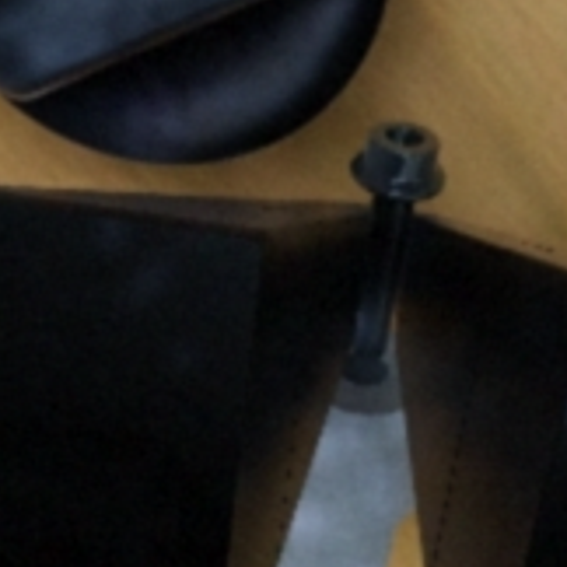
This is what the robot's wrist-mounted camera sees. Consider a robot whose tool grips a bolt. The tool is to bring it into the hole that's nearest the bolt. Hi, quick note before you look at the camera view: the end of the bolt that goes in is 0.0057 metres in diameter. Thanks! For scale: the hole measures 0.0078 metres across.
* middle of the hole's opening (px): (362, 368)
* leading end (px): (368, 347)
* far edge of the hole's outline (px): (365, 352)
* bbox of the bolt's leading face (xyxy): [349, 334, 387, 360]
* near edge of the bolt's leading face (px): (366, 359)
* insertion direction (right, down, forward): [-0.16, 0.89, 0.43]
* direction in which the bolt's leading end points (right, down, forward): [-0.15, 0.87, 0.47]
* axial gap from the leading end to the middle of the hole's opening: 2.7 mm
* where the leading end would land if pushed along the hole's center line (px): (365, 361)
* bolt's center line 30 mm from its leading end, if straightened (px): (400, 172)

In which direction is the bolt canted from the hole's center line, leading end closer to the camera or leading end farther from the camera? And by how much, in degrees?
farther, 3°

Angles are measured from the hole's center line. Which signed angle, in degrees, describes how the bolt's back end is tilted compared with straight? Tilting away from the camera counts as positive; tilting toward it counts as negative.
-3°

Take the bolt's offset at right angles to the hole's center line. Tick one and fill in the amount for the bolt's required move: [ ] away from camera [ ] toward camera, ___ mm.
Toward camera, 1.9 mm

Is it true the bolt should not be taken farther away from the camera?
Yes

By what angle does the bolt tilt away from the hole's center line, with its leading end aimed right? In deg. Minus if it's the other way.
0
